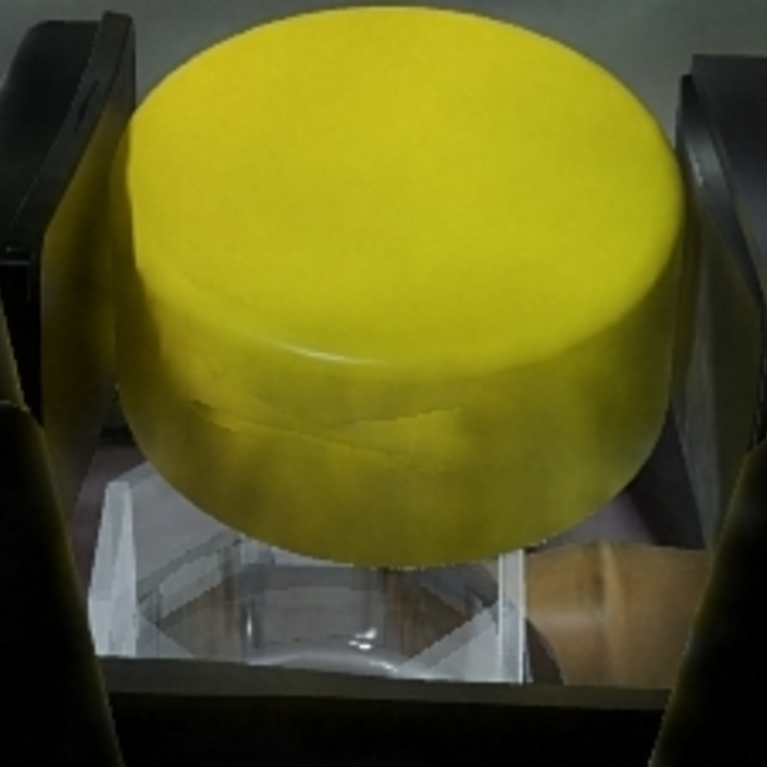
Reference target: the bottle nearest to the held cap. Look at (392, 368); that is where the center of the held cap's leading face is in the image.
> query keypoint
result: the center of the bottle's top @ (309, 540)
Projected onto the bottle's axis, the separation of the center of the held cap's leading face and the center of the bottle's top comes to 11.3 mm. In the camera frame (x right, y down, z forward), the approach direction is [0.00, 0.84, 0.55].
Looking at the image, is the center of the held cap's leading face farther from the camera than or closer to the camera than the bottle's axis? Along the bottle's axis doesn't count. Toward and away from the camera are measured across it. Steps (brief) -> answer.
Leading end at (392, 368), bottle at (309, 540)
Gap along the axis ≈ 11.3 mm
Pushed straight on, it lands at (391, 508)
Its miss has a component of 32.2 px farther from the camera
Scale that way ≈ 10.15 px/mm
Offset = 32.2 / 10.15 = 3.2 mm
Answer: Farther

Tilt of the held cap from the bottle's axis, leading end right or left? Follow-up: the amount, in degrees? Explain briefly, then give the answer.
Leading end at (392, 368)
10 mm back along its center line: (395, 247)
If it were straight, that would be at (393, 236)
The difference has a component of 1.7 px right
At about 16.58 px/mm, that's 1.7 / 16.58 = 0.1 mm
Its top leans asin(0.1 / 10) = 1° that way, so its leading end points left
Answer: 1 deg left

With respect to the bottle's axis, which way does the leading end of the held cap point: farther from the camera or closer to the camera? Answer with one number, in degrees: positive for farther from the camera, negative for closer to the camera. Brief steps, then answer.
Leading end at (392, 368)
10 mm back along its center line: (395, 247)
If it were straight, that would be at (393, 236)
The difference has a component of 9.6 px closer to the camera
At about 9.43 px/mm, that's 9.6 / 9.43 = 1.0 mm
Its top leans asin(1.0 / 10) = 6° that way, so its leading end points farther from the camera
Answer: +6

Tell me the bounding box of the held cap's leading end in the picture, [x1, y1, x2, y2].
[117, 193, 668, 572]

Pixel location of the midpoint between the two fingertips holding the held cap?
(400, 174)

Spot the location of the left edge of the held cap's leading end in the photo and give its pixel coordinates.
(115, 367)

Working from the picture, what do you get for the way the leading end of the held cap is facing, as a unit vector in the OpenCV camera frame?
[-0.01, 0.78, 0.63]
